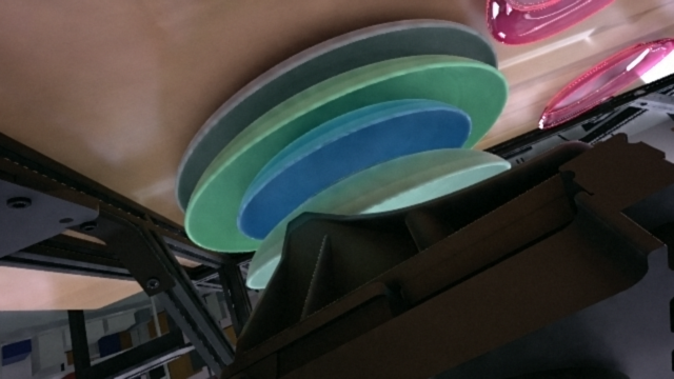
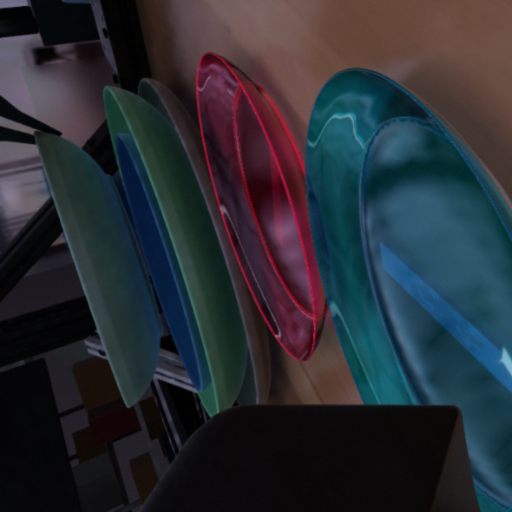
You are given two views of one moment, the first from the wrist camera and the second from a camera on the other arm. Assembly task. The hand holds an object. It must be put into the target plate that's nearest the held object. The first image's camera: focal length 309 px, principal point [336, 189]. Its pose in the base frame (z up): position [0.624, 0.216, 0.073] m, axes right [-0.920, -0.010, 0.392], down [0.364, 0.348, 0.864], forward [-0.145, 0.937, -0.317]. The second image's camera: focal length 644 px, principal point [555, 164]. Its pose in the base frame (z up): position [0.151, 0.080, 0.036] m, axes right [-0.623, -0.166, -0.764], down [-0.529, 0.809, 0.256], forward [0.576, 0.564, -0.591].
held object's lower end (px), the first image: [360, 195]
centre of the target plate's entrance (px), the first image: [357, 188]
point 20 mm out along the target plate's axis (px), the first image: [367, 209]
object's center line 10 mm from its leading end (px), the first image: [365, 206]
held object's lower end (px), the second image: [138, 254]
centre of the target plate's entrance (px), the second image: [157, 263]
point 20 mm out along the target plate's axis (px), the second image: [126, 273]
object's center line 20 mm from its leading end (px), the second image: [105, 264]
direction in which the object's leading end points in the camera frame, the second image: [0.77, -0.26, 0.58]
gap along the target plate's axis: 10 mm
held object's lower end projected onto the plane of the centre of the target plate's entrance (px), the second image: [153, 250]
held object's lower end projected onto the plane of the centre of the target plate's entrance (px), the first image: [355, 184]
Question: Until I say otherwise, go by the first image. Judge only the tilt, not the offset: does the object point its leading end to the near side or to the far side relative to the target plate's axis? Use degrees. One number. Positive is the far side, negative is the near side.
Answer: 0
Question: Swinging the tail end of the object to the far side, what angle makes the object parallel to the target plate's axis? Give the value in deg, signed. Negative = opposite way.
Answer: 0
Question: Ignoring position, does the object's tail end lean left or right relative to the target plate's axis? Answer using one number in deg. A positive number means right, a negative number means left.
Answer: 0
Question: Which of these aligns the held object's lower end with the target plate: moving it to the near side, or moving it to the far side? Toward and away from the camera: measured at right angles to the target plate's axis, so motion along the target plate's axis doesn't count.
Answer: far side
